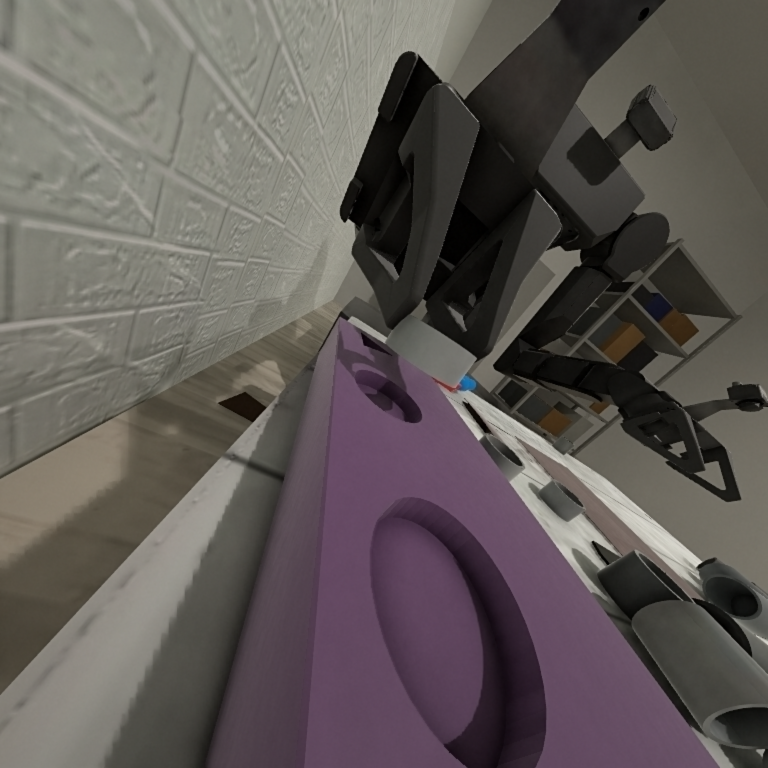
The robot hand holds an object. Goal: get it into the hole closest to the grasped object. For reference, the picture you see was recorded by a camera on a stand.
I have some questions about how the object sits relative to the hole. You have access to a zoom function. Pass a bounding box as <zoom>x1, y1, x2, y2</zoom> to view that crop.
<zoom>310, 320, 490, 500</zoom>
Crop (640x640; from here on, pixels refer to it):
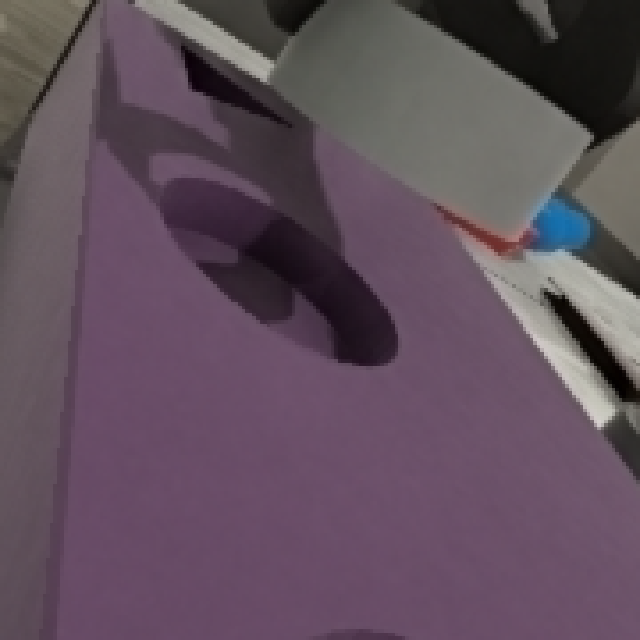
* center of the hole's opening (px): [282, 264]
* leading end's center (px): [391, 156]
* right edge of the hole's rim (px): [398, 350]
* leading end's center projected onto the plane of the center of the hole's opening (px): [302, 275]
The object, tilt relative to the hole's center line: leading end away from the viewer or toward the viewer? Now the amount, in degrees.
toward, 5 degrees
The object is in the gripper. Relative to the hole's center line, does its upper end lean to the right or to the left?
left
